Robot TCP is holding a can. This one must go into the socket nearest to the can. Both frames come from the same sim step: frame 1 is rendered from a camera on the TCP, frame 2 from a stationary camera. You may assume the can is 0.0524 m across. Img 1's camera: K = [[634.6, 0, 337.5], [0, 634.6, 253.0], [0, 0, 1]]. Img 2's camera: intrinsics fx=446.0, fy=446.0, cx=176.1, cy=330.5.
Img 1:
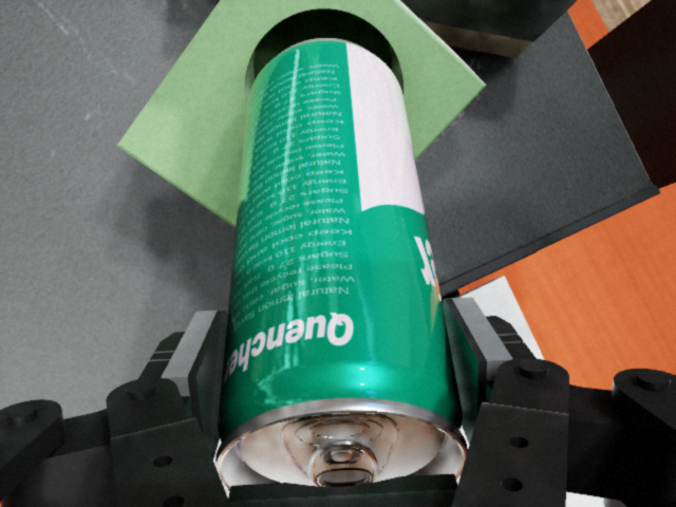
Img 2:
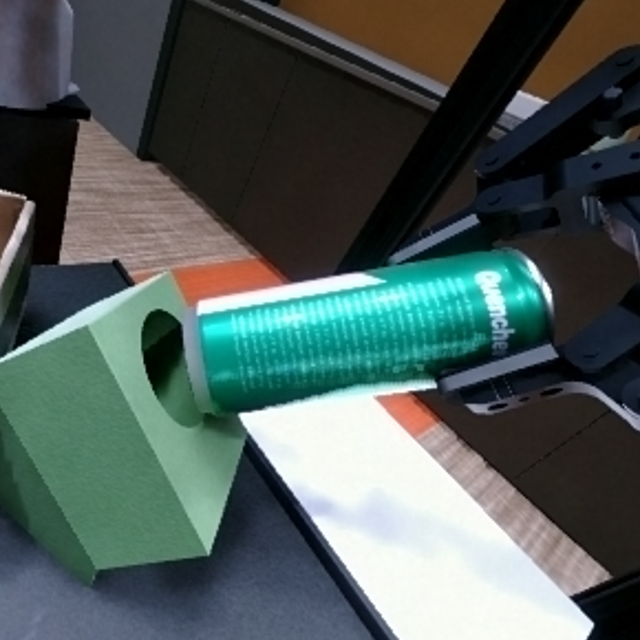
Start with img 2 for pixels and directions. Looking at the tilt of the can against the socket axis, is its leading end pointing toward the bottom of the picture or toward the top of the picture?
Up

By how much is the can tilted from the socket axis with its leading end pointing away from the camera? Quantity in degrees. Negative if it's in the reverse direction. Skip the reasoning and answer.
-17

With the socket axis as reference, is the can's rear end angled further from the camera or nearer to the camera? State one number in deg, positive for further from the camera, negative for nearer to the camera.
+17

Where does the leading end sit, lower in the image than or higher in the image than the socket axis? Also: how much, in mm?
0.4 mm higher
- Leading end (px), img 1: (325, 98)
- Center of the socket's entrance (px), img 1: (324, 93)
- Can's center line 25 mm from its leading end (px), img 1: (327, 144)
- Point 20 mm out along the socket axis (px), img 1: (325, 108)
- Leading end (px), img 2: (192, 360)
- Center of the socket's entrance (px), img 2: (177, 366)
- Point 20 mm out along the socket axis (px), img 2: (215, 353)
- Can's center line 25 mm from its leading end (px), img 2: (248, 351)
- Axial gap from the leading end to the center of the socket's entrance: 8.5 mm
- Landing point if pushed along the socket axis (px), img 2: (176, 366)
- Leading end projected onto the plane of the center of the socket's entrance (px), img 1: (325, 92)

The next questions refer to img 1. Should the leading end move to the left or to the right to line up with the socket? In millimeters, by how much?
0.2 mm left

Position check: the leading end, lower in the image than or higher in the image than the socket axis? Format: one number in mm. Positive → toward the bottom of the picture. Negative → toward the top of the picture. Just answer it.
-0.3
